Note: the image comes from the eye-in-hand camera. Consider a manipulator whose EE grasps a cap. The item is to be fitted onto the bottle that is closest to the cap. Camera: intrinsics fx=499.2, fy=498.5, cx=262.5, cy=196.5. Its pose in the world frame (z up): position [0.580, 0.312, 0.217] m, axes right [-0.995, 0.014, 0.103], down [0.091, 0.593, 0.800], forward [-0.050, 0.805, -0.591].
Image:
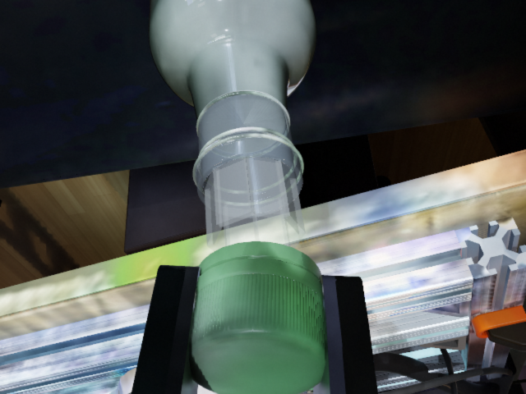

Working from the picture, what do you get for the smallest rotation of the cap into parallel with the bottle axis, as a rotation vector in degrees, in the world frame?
[-9, -7, 0]
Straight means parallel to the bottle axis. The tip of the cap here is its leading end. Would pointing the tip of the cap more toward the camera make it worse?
No
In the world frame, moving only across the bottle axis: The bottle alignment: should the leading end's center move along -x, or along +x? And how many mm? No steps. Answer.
0 mm
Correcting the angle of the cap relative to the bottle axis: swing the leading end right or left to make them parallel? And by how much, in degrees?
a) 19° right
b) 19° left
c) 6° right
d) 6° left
d
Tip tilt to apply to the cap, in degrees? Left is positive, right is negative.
+6°
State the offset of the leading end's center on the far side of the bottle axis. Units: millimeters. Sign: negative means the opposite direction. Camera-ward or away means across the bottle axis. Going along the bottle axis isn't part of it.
-1
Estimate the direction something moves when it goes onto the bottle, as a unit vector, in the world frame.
[0.00, 0.00, -1.00]
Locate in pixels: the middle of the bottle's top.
(256, 239)
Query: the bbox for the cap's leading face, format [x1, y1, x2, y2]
[195, 240, 322, 316]
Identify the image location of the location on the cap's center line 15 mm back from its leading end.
(256, 351)
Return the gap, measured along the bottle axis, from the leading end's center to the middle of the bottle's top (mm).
10 mm
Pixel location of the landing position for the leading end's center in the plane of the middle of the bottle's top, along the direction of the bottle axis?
(254, 238)
